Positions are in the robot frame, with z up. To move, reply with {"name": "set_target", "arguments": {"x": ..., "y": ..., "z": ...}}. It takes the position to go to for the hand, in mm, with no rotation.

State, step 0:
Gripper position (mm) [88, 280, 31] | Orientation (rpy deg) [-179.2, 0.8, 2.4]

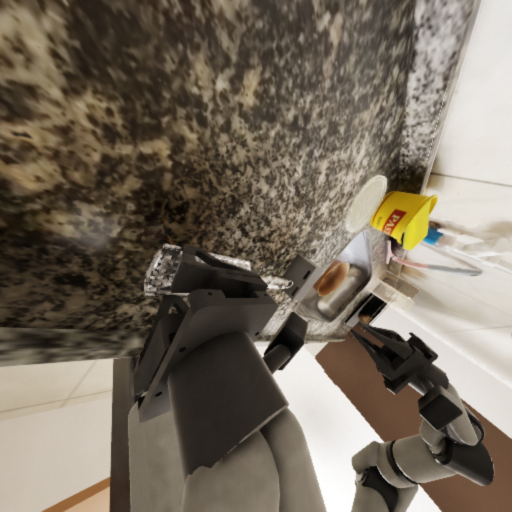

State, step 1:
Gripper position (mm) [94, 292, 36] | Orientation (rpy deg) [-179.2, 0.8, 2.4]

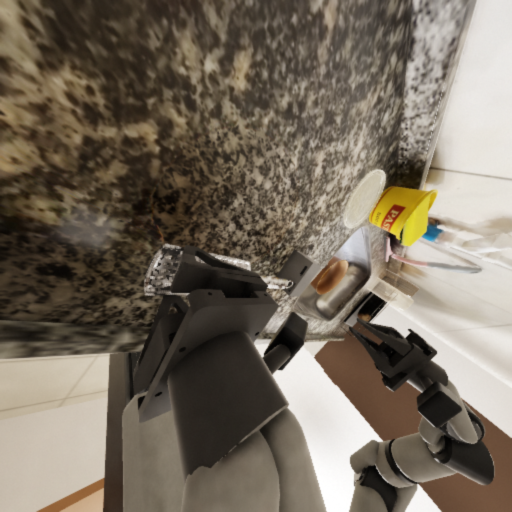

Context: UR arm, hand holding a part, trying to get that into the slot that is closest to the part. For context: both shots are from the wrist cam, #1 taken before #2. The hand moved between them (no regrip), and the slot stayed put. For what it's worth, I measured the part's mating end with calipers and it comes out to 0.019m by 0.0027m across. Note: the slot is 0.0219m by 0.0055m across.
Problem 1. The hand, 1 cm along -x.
{"name": "set_target", "arguments": {"x": 84, "y": 292, "z": 36}}
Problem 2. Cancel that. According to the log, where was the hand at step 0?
[88, 280, 31]
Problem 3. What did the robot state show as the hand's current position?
[94, 292, 36]
